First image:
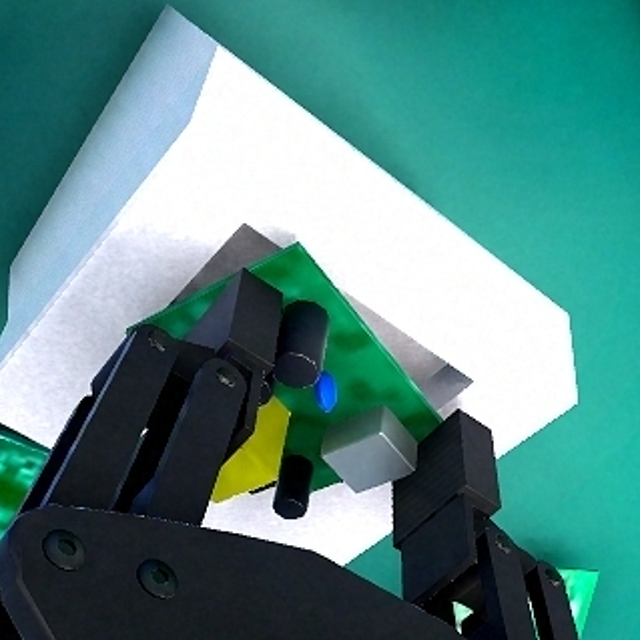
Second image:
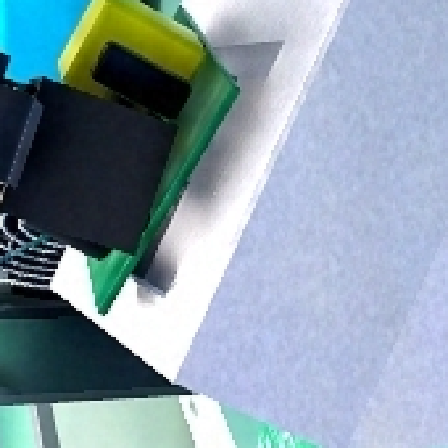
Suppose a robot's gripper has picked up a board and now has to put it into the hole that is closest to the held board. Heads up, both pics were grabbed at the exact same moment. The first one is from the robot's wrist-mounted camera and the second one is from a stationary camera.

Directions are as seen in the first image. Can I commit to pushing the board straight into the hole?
Not yet. Roll the board 17° counterclockwise, as seen from its rear end. Then guide it straight in.
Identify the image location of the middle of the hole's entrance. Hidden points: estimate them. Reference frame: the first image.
[298, 368]
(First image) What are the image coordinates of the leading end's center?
[296, 382]
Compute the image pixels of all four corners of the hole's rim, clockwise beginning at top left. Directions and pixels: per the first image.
[243, 221], [475, 381], [342, 483], [123, 354]
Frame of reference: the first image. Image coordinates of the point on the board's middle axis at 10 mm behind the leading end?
[287, 424]
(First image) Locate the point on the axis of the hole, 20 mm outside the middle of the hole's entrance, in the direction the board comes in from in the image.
[284, 451]
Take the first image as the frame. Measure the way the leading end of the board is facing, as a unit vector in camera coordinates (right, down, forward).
[0.09, -0.71, 0.70]
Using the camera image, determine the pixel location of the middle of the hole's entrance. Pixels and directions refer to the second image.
[175, 159]
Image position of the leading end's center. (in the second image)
[149, 149]
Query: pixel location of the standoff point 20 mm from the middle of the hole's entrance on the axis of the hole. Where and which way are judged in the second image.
[55, 100]
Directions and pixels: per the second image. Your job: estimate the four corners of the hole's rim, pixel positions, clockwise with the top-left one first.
[183, 50], [284, 40], [164, 298], [87, 254]
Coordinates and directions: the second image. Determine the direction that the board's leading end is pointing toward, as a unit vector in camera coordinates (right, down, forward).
[0.85, 0.43, 0.30]
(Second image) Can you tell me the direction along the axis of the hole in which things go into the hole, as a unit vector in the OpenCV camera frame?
[0.87, 0.41, 0.28]
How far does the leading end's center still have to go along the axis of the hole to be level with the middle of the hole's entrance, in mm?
4 mm
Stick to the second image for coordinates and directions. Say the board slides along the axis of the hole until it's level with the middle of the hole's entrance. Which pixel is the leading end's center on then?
[174, 161]
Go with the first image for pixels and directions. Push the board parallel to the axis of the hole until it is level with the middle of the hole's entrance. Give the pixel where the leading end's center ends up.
[298, 366]
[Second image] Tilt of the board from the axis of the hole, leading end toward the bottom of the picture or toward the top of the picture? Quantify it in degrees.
1° down
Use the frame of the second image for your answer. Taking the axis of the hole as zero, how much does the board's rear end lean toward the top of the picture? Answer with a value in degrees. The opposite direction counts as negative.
+1
